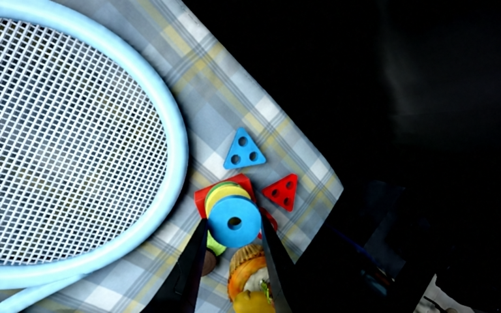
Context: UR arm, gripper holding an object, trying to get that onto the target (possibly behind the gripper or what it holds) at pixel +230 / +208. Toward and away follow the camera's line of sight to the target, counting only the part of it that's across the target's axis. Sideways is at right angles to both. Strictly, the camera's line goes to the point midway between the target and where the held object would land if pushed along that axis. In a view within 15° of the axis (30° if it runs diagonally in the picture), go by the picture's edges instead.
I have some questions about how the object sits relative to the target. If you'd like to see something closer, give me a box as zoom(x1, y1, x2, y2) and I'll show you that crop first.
zoom(160, 160, 260, 260)
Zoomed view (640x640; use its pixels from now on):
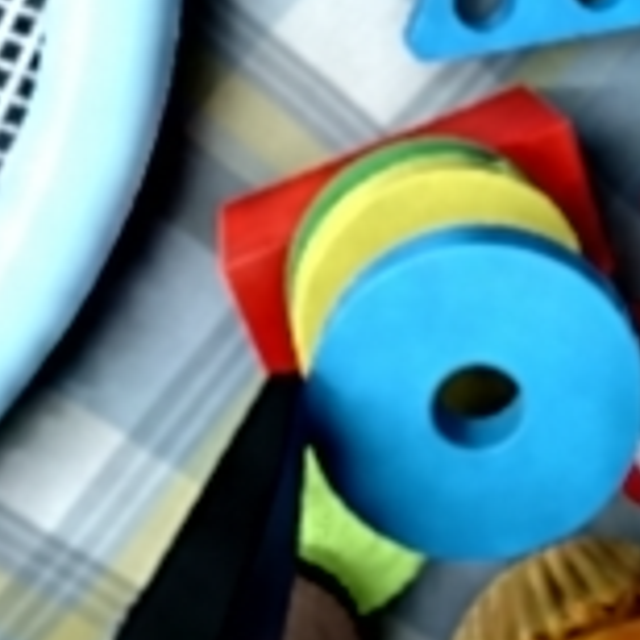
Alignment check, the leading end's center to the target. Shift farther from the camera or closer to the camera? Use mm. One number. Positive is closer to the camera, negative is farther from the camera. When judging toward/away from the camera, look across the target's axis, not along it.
2
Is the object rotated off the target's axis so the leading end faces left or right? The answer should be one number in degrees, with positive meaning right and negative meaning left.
13.3
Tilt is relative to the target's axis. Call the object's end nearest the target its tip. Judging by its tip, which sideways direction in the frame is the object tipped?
Right
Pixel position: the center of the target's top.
(448, 312)
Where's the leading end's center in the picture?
(479, 376)
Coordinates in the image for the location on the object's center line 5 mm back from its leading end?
(478, 396)
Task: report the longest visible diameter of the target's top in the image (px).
308 px
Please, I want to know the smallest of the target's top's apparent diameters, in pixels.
265 px
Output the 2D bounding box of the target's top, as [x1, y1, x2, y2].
[298, 171, 589, 453]
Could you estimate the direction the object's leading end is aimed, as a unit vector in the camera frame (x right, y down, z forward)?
[-0.07, -0.16, 0.98]
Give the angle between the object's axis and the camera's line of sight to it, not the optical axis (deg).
29.3°
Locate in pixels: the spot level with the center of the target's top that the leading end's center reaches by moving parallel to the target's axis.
(454, 323)
